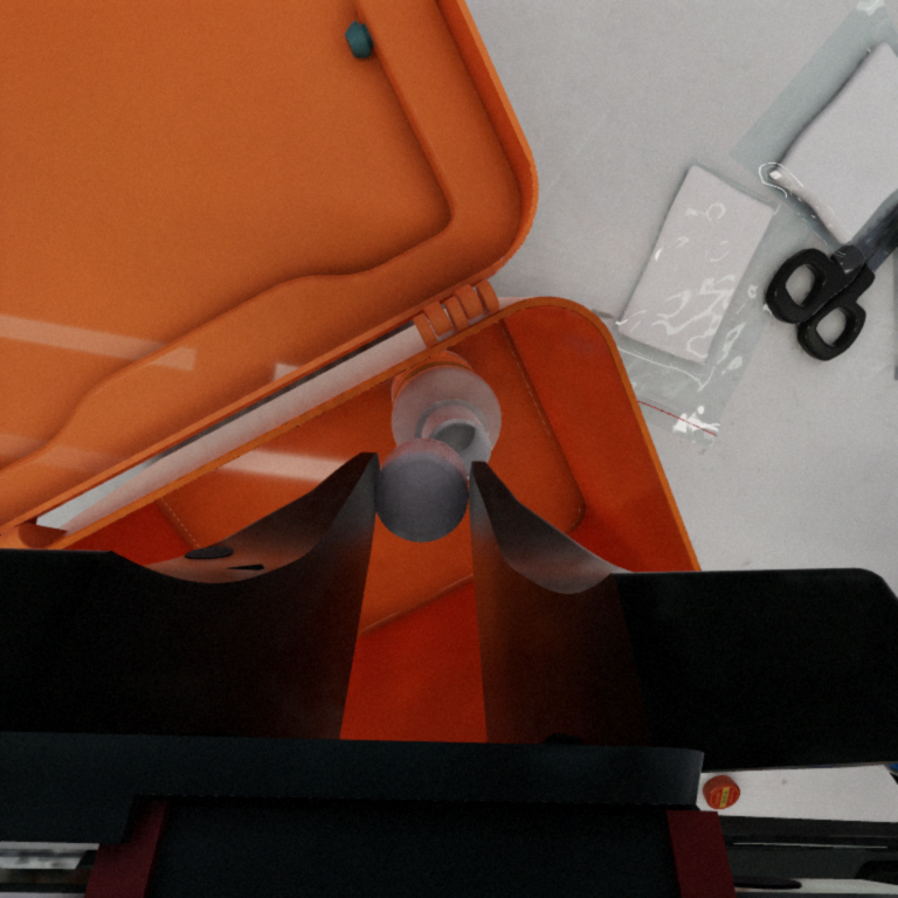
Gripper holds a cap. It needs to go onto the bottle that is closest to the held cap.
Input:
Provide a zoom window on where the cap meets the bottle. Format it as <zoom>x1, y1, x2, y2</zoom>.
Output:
<zoom>300, 380, 520, 600</zoom>
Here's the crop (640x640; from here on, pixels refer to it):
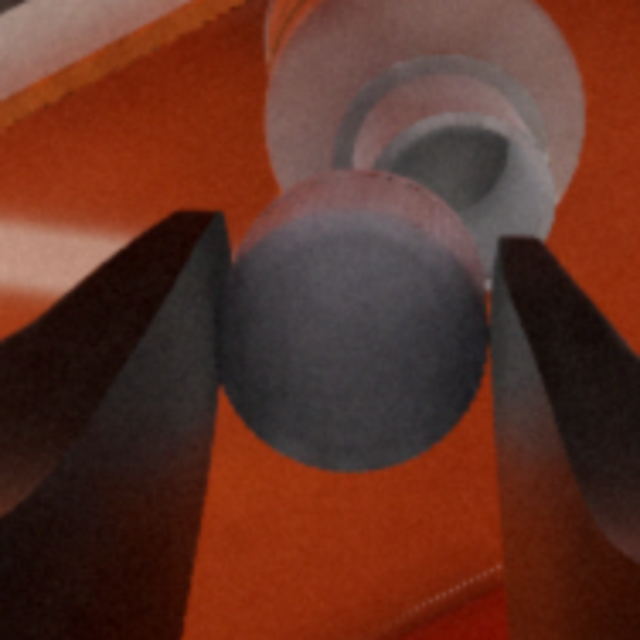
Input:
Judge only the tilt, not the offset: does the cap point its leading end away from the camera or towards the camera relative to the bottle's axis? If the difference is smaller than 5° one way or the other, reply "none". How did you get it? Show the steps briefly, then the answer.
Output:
Leading end at (358, 293)
20 mm back along its center line: (349, 345)
If it were straight, that would be at (371, 368)
The difference has a component of 26.9 px towards the camera
At about 9.36 px/mm, that's 26.9 / 9.36 = 2.9 mm
Its tail end leans asin(2.9 / 20) = 8° that way, so its leading end points away from the camera
Answer: away
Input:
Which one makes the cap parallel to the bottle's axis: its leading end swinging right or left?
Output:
left
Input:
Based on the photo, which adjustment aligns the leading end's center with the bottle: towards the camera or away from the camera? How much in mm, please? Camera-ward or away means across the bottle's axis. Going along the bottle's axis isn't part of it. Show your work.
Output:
Leading end at (358, 293), bottle at (459, 205)
Gap along the axis ≈ 10.5 mm
Pushed straight on, it lands at (353, 260)
Its miss has a component of 24.1 px away from the camera
Scale that way ≈ 8.01 px/mm
Offset = 24.1 / 8.01 = 3.0 mm
Answer: 3.0 mm towards
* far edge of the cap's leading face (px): (390, 410)
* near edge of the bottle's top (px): (436, 113)
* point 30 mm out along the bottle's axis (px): (498, 301)
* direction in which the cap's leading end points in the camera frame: [-0.01, -0.19, 0.98]
